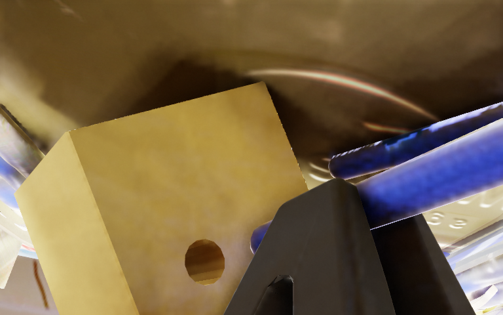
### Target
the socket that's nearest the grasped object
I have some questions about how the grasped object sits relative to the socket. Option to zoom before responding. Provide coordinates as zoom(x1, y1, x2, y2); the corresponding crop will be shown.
zoom(110, 95, 330, 315)
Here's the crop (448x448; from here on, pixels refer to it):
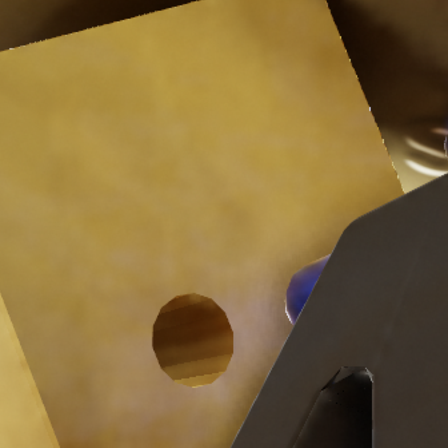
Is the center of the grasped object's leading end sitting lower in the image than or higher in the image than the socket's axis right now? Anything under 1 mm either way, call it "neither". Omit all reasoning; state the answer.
neither
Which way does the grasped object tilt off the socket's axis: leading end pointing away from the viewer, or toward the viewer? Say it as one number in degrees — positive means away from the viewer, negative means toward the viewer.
-1.9
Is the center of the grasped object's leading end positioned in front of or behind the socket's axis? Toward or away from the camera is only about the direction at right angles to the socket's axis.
Behind
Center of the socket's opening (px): (193, 339)
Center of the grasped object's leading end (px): (307, 306)
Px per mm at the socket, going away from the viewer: 10.1
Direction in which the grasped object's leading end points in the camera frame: [-0.54, 0.34, 0.77]
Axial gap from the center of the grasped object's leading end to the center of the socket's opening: 3.8 mm
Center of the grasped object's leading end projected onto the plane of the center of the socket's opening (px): (285, 312)
